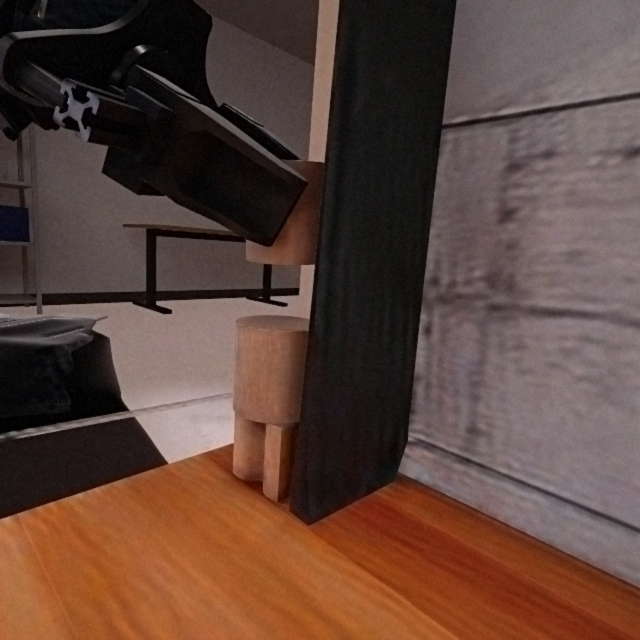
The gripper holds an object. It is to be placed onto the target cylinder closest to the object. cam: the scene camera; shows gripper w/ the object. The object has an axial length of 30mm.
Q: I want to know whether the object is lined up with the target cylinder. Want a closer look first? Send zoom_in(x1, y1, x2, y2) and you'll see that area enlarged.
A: zoom_in(180, 140, 430, 390)
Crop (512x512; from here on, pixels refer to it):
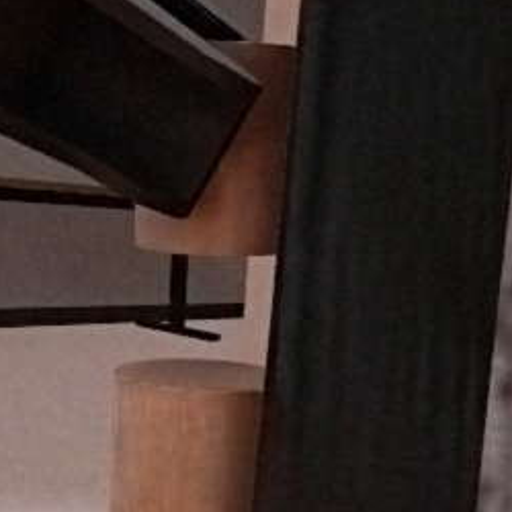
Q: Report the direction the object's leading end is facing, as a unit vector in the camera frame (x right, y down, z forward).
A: [-0.02, 0.97, 0.26]
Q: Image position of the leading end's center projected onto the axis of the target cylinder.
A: [211, 244]
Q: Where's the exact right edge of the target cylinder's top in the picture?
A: [294, 377]
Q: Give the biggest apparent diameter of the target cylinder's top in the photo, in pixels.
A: 180
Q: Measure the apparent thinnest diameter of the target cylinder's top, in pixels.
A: 31
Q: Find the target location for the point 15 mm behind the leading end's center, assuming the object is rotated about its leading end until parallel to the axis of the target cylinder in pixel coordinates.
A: [229, 150]
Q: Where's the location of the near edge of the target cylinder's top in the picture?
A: [203, 390]
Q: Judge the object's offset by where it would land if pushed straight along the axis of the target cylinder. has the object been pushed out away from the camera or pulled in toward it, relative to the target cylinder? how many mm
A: pushed out away from the camera, 4 mm
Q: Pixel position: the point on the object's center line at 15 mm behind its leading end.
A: [224, 149]
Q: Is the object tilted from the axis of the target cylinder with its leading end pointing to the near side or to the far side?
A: far side
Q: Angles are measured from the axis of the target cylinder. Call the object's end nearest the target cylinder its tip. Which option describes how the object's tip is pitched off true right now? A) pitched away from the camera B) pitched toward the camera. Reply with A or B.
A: A
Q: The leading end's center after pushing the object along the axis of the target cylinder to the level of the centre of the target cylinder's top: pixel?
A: [217, 370]
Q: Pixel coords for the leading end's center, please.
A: [224, 244]
